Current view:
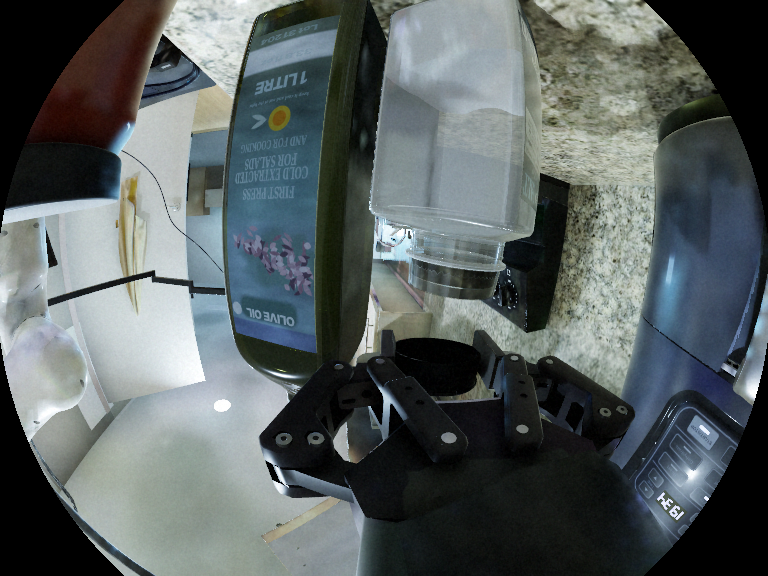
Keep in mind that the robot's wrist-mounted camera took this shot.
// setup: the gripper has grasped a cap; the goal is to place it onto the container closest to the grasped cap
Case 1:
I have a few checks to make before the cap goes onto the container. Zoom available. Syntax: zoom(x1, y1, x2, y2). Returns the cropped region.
zoom(340, 240, 520, 420)
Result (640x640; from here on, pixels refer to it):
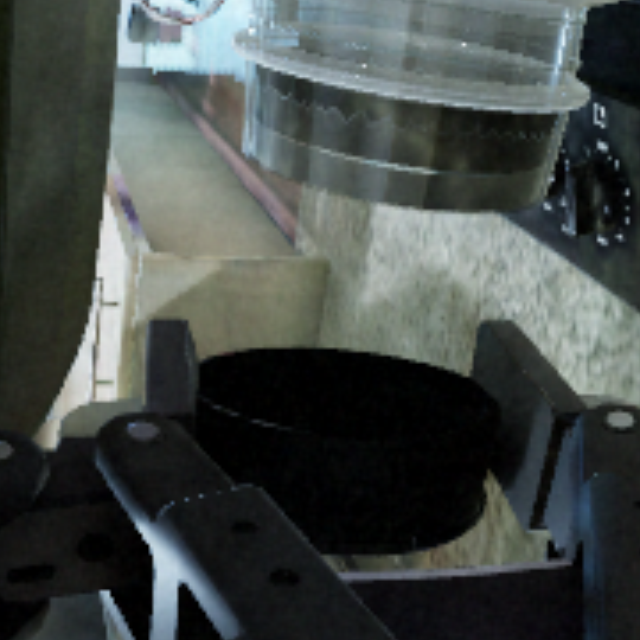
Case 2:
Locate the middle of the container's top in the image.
(395, 166)
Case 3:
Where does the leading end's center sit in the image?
(342, 386)
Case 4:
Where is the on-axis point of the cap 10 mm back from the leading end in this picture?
(335, 441)
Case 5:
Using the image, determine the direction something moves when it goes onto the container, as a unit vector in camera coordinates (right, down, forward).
[0.08, -0.96, -0.26]
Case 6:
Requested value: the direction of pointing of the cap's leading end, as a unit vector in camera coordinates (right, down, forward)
[0.07, -1.00, -0.07]
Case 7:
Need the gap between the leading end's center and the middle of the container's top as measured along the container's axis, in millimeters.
39 mm
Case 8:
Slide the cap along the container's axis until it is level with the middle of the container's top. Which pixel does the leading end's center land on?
(378, 164)
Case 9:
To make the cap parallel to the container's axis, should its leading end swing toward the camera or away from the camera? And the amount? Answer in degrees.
Toward, 11°
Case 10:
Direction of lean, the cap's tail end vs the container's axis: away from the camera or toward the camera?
Toward
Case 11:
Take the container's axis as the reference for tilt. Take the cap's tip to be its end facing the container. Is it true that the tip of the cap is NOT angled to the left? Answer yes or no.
no
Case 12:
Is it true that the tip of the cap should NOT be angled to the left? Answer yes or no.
yes
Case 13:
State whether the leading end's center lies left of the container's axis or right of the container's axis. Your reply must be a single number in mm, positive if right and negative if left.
-3
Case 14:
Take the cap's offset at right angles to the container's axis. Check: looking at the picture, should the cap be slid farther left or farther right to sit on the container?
Farther right
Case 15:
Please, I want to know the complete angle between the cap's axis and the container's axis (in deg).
11°
